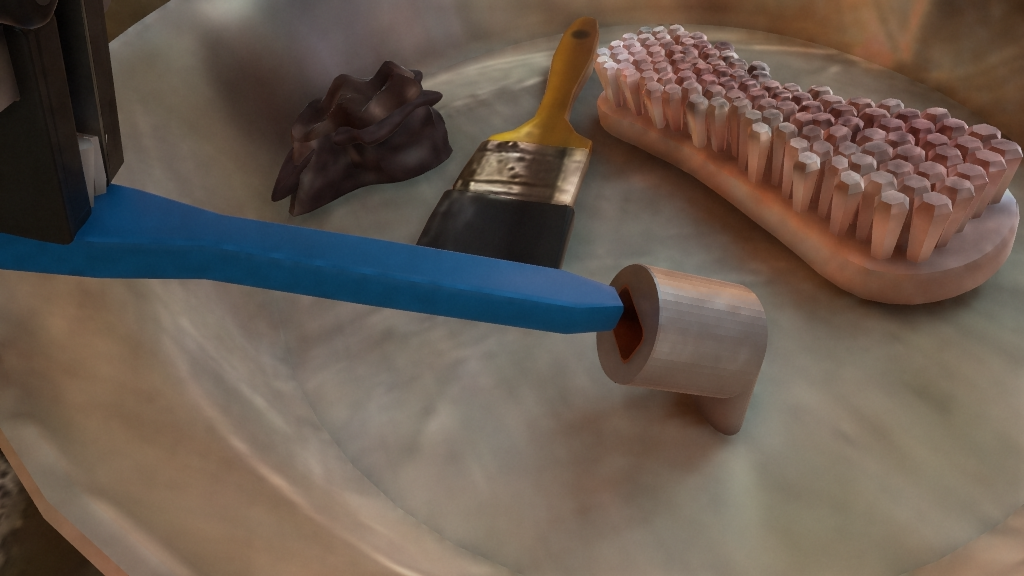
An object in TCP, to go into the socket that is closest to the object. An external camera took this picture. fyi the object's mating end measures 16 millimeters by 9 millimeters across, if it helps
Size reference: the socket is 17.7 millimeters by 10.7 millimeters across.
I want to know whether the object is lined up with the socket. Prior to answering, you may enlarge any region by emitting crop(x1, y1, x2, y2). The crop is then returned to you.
crop(420, 160, 730, 470)
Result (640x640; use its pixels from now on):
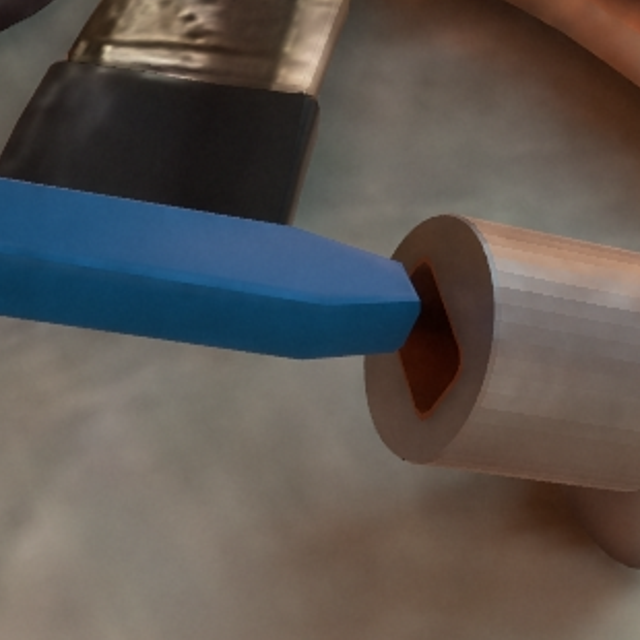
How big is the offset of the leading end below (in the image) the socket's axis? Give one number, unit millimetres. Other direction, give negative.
-2.9
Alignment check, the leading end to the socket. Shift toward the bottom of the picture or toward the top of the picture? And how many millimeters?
Down, 2.9 mm
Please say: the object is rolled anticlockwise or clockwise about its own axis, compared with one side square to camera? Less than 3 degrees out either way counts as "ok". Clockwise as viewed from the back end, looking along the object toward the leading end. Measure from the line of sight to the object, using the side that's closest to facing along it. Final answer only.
Clockwise
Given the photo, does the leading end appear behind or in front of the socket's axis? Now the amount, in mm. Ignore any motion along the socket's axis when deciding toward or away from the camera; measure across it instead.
In front, 1.9 mm
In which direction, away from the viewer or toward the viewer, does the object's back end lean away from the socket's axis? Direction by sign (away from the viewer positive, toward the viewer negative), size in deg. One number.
1
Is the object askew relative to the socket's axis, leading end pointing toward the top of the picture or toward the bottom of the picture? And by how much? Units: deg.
Up, 1 degree
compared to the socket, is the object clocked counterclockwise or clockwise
counterclockwise
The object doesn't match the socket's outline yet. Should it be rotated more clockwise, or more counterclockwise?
It should be rotated more clockwise.
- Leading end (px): [400, 307]
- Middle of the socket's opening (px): [423, 336]
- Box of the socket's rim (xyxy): [387, 253, 464, 422]
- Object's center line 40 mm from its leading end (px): [67, 255]
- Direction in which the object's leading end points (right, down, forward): [0.94, 0.15, 0.30]
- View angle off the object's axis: 62 degrees
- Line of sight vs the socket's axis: 60 degrees
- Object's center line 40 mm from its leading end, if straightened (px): [69, 248]
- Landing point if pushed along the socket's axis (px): [435, 314]
